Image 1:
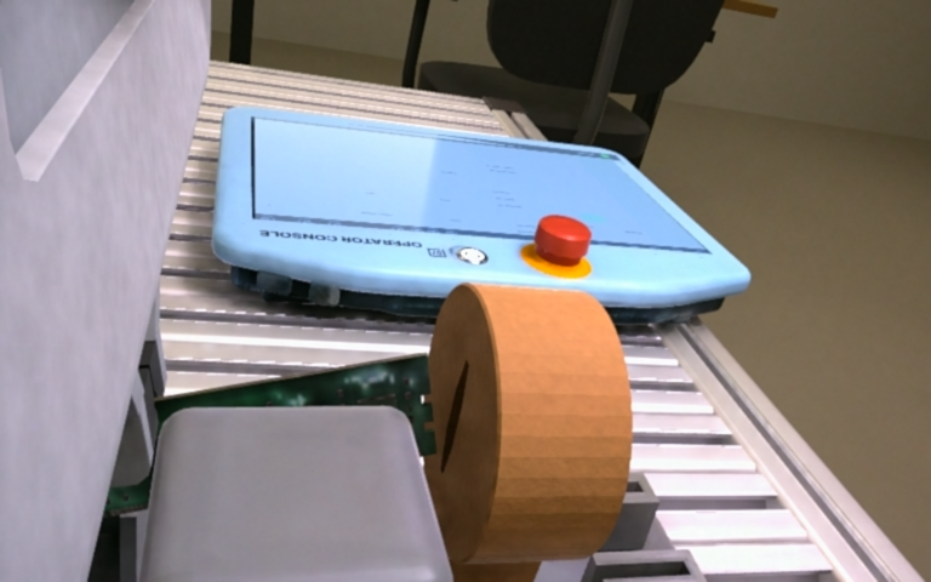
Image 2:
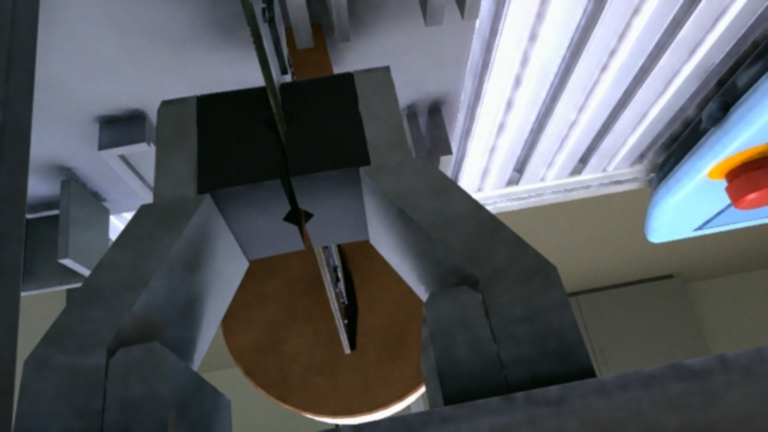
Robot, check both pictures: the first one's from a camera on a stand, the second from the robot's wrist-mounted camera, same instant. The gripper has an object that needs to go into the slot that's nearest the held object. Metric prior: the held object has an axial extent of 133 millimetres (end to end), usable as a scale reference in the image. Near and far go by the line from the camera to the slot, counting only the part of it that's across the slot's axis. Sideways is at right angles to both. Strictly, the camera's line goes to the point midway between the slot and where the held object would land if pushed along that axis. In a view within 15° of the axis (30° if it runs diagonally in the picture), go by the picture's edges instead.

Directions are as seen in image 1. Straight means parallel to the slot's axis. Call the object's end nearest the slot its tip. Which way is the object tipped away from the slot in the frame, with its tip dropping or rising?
rising
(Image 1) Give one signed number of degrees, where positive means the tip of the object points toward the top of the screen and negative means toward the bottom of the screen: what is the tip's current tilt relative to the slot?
12
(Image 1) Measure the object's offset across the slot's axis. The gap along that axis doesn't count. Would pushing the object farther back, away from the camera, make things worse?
No
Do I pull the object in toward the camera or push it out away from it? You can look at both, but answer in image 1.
Push it out away from the camera, 3.0 mm.
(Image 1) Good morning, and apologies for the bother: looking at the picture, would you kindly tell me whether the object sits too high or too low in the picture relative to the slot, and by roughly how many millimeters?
Too high, by 3.1 mm
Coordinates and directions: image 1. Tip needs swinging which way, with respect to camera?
Away from the camera.
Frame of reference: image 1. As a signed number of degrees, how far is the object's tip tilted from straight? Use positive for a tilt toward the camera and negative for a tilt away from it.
+9°
